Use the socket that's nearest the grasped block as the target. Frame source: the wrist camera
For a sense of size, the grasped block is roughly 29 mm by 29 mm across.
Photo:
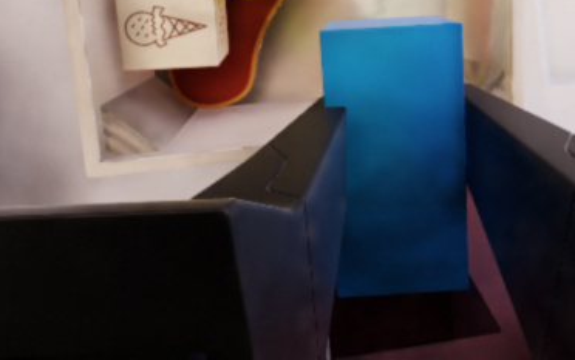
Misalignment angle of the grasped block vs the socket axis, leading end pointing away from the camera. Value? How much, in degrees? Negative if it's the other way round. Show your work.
If it were straight, the grasped block would be seen about 58° from end-on
It's seen about 57° from end-on
Its back end leans 58 - 57 = 1° towards the camera, so its leading end points away from the camera
=> 1
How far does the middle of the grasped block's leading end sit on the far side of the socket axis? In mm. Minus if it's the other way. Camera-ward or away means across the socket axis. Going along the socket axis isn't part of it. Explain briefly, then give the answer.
Leading end at (397, 255), socket at (398, 287)
Gap along the axis ≈ 0.6 mm
Pushed straight in, it lands at (397, 257)
Its miss has a component of 30.0 px away from the camera
Scale that way ≈ 2.62 px/mm
Offset = 30.0 / 2.62 = 11.5 mm
=> 11.5
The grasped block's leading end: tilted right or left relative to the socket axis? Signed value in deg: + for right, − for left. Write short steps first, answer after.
Leading end at (397, 255)
50 mm back along its center line: (388, 59)
If it were straight, that would be at (385, 58)
The difference has a component of 3.0 px right
At about 4.24 px/mm, that's 3.0 / 4.24 = 0.7 mm
Its back end leans asin(0.7 / 50) = 1° that way, so its leading end points left
=> -1
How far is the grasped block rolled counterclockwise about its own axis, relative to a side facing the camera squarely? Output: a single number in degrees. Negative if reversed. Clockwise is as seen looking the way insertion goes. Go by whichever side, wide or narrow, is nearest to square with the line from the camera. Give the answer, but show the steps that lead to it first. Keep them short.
Across its leading end, its midline runs from (339, 259) to (454, 252)
Square to the camera, that would run from (339, 256) to (455, 254)
So it's rolled about 4° counterclockwise
=> 4
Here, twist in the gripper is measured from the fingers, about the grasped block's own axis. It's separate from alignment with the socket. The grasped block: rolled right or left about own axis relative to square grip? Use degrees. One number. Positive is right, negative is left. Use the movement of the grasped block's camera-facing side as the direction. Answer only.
0
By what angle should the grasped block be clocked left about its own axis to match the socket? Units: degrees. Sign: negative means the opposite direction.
-6
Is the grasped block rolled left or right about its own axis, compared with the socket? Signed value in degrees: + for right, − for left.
-6
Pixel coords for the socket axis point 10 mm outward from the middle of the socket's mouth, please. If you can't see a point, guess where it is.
(396, 246)
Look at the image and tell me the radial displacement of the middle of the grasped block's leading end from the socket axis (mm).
11.4 mm
